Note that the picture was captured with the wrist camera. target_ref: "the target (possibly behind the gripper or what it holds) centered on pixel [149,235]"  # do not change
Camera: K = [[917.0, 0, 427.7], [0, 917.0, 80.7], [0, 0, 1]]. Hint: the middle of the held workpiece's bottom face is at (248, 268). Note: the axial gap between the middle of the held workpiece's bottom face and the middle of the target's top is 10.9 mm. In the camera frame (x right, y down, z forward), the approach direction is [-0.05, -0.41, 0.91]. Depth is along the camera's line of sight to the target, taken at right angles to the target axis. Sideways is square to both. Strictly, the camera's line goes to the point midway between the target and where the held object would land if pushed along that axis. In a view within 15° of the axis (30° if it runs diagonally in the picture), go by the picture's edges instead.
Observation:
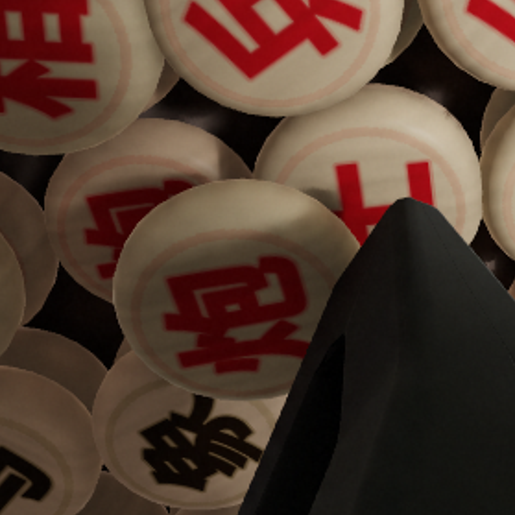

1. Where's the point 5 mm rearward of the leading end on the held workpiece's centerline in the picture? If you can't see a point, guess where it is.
(243, 298)
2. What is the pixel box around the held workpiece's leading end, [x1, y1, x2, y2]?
[131, 171, 362, 356]
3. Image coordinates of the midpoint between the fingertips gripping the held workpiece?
(386, 244)
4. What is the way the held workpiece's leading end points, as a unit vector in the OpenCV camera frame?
[-0.07, -0.44, 0.89]
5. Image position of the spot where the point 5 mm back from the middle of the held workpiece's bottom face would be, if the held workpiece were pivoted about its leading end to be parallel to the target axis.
(242, 297)
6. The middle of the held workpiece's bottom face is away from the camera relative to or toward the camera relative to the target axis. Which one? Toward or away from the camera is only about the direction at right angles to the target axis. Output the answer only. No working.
Toward
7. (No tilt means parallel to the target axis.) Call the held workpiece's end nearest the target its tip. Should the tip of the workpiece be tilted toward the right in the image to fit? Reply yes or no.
yes
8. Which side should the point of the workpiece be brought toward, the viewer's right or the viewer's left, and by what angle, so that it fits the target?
The viewer's right, 2°
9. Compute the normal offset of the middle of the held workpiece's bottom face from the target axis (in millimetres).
14
